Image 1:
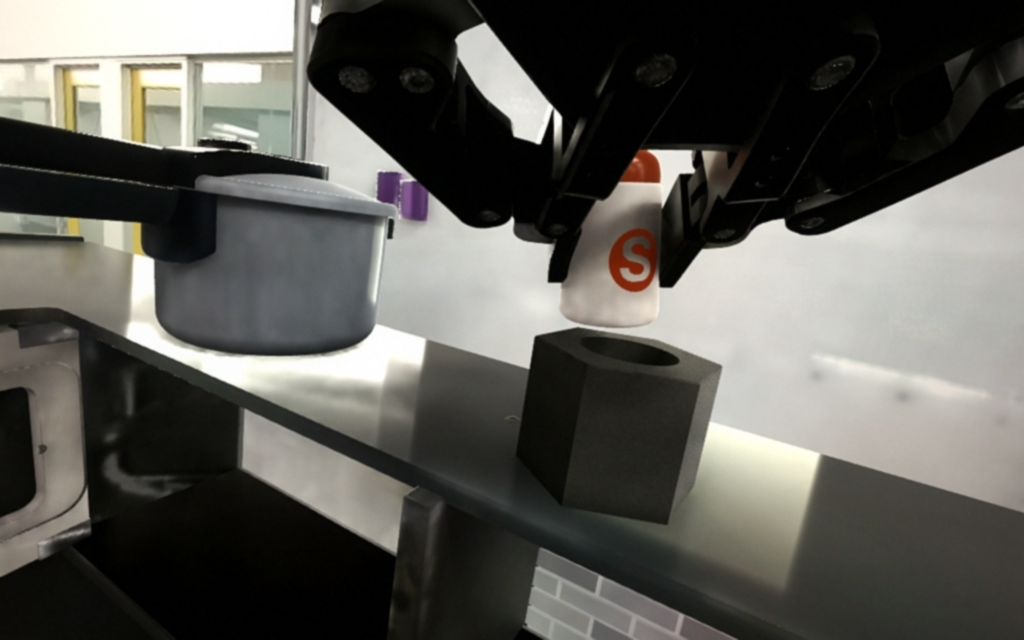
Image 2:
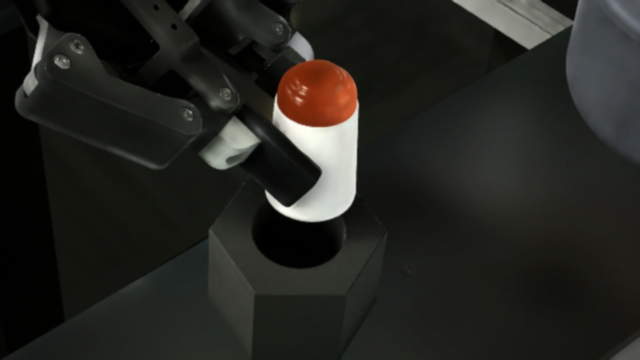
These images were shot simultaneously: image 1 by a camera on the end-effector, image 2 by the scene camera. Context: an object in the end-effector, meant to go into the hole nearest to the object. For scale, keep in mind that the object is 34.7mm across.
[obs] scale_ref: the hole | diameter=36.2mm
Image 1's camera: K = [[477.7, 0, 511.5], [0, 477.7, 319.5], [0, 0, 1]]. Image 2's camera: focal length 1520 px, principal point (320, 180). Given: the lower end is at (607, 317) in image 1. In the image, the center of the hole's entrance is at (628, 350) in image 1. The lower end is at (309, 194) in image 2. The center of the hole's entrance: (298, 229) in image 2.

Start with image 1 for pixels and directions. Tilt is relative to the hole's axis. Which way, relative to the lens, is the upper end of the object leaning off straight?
Toward the lens
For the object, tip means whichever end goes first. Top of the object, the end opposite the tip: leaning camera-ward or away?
Camera-ward
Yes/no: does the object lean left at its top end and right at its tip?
yes
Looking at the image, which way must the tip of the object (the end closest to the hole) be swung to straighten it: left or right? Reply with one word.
left
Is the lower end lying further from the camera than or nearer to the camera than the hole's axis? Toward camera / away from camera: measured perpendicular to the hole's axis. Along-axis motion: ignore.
Nearer
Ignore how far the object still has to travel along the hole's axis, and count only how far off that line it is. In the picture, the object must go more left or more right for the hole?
More right
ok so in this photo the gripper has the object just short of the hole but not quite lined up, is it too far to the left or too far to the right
too far to the left
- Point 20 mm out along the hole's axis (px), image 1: (638, 296)
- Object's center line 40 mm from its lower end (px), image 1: (614, 202)
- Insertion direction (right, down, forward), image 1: [-0.15, 0.97, 0.19]
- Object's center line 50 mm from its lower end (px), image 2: (317, 92)
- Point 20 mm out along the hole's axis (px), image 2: (301, 197)
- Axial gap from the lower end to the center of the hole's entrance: 10.7 mm
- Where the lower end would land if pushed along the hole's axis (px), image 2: (308, 211)
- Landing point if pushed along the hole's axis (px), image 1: (601, 346)
